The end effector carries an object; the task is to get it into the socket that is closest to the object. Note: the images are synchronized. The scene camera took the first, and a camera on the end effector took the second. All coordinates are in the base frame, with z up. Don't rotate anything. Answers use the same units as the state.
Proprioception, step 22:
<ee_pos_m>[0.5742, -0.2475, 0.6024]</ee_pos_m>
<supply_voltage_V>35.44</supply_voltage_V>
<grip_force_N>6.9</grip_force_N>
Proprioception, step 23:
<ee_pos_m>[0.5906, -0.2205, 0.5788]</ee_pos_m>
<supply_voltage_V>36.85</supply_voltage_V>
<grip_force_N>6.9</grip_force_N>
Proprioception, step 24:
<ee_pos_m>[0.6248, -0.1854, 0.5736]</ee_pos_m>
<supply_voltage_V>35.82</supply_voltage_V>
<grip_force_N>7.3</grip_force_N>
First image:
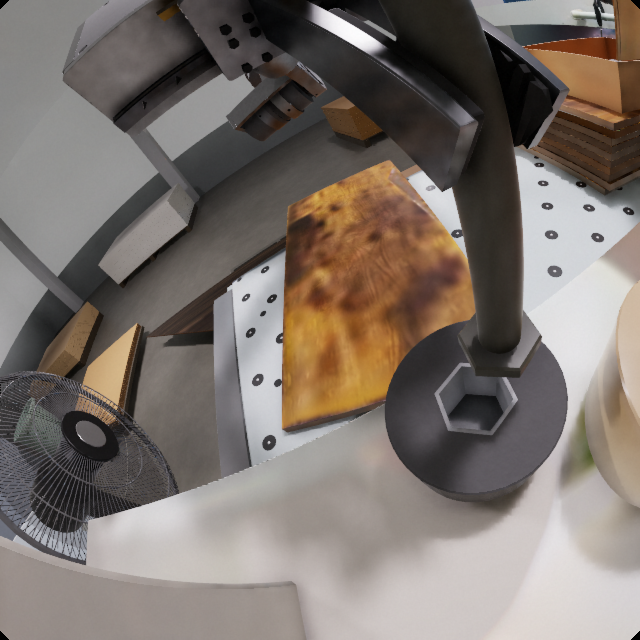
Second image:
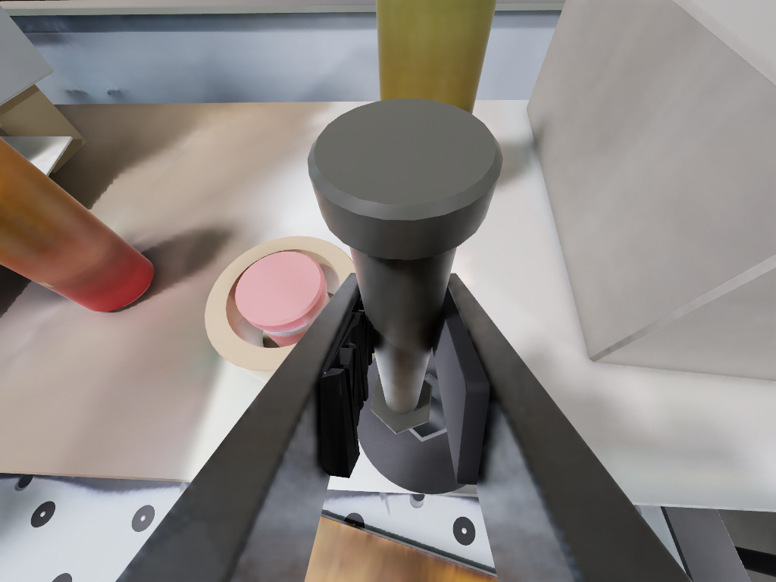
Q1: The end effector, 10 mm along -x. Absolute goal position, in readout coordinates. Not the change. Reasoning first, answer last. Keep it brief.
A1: Now at [0.6248, -0.1854, 0.5736]
Move by [-0.0100, 0.0000, 0.0000]
x: 0.6248 - 0.0100 = 0.6148
y: -0.1854 + 0.0000 = -0.1854
z: 0.5736 + 0.0000 = 0.5736
So: [0.6148, -0.1854, 0.5736]

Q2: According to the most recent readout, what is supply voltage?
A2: 35.82 V
